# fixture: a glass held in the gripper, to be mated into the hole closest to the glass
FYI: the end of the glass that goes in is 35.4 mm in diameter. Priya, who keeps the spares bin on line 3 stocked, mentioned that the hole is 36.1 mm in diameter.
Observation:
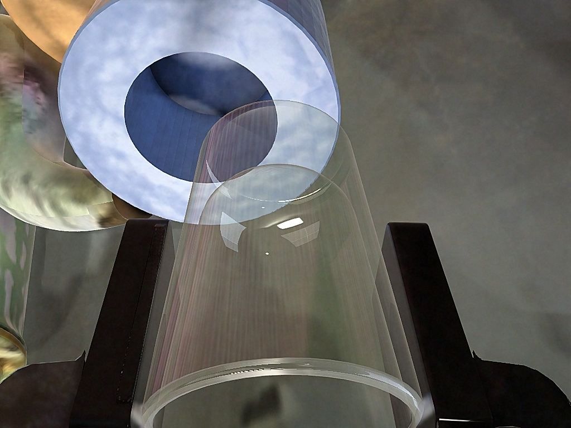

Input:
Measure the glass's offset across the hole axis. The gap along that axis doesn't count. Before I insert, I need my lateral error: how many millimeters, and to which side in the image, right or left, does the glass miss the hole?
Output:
16.7 mm, right
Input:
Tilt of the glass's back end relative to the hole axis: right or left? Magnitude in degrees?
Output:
1° right
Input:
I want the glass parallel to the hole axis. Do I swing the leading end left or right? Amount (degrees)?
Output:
1° right
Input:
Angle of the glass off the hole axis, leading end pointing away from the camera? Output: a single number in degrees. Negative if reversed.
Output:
-7
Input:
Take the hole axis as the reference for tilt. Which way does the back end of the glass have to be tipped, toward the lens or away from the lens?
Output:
Toward the lens
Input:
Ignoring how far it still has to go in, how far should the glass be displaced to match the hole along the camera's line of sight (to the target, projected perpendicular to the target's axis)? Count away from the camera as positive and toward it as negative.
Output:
+8.3 mm
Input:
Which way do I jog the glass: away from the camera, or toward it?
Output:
away
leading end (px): (276, 156)
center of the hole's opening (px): (201, 123)
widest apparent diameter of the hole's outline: 155 px
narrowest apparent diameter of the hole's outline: 129 px
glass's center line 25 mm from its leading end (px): (278, 254)
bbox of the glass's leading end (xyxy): [201, 95, 350, 206]
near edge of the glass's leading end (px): (285, 95)
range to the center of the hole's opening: 13.9 cm
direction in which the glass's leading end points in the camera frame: [-0.03, -0.74, 0.67]
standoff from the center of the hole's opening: 22.8 mm
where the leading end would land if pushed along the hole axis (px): (275, 99)
